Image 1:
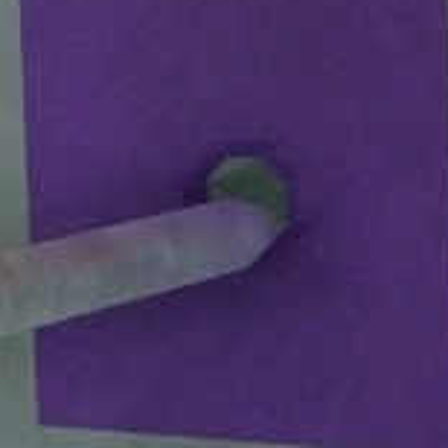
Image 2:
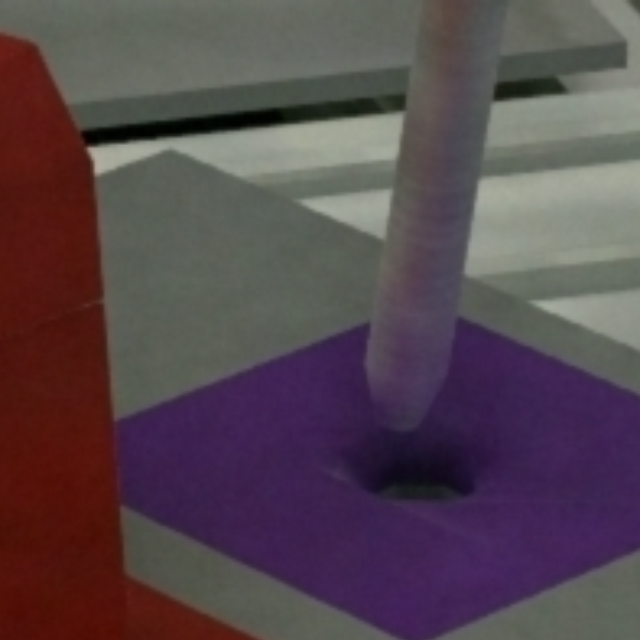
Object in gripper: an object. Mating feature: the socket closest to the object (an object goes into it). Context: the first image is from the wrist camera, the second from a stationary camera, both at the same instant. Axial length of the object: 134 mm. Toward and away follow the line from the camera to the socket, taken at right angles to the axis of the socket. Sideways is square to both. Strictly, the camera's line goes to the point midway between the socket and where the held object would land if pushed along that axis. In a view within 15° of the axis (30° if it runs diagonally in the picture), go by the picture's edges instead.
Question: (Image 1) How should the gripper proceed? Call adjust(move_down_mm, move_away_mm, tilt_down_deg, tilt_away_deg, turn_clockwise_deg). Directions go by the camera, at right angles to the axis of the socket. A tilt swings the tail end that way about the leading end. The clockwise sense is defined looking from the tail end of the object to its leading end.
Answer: adjust(-2.0, 2.3, 6, -10, 0)
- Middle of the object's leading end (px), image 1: (264, 226)
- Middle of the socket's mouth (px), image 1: (234, 208)
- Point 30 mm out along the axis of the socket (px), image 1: (42, 291)
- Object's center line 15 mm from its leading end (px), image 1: (138, 258)
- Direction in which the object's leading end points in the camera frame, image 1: [0.60, -0.01, 0.80]
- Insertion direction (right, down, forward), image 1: [0.43, -0.02, 0.90]
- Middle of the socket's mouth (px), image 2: (420, 464)
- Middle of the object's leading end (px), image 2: (397, 422)
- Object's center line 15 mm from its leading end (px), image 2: (431, 213)
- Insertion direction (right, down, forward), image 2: [-0.01, 0.89, 0.46]
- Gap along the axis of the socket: 1.5 mm
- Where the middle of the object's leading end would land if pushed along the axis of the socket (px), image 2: (397, 445)
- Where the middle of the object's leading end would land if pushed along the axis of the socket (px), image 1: (272, 222)
